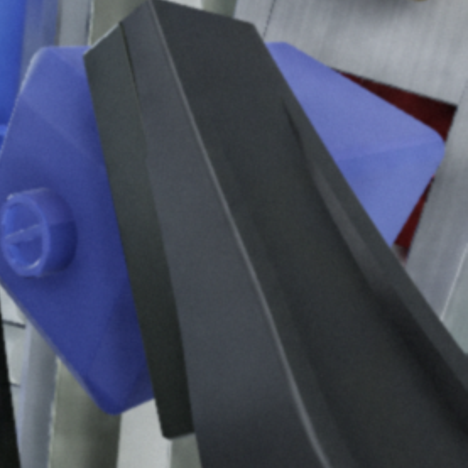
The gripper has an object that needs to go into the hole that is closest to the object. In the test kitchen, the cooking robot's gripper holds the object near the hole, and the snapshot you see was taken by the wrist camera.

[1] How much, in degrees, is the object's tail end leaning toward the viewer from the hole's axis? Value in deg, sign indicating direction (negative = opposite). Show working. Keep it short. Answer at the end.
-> If it were straight, the object would be seen about 25° from end-on
It's seen about 33° from end-on
Its tail end leans 33 - 25 = 8° away from the viewer, so its leading end points toward the viewer
Answer: -8

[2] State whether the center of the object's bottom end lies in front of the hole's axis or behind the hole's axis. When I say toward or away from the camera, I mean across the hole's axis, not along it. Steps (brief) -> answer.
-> Leading end at (310, 174), hole at (319, 175)
Gap along the axis ≈ 10.2 mm
Pushed straight in, it lands at (330, 172)
Its miss has a component of 12.2 px toward the viewer
Scale that way ≈ 4.33 px/mm
Offset = 12.2 / 4.33 = 2.8 mm
Answer: in front

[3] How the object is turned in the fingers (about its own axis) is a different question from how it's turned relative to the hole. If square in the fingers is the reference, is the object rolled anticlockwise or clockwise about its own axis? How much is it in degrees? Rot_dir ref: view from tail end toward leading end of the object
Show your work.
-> Across its leading end, its midline runs from (236, 120) to (397, 236)
Square in the fingers, that would run from (266, 85) to (358, 270)
So it's rolled about 32° anticlockwise
Answer: 32° anticlockwise

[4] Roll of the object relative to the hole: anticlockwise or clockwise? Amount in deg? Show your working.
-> Across its leading end, its midline runs from (236, 120) to (397, 236)
Matched to the hole, that would run from (230, 139) to (406, 215)
So it's rolled about 13° clockwise
Answer: 13° clockwise
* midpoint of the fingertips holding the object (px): (26, 153)
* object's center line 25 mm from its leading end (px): (238, 189)
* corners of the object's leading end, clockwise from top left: (275, 34), (454, 140), (347, 322), (201, 199)
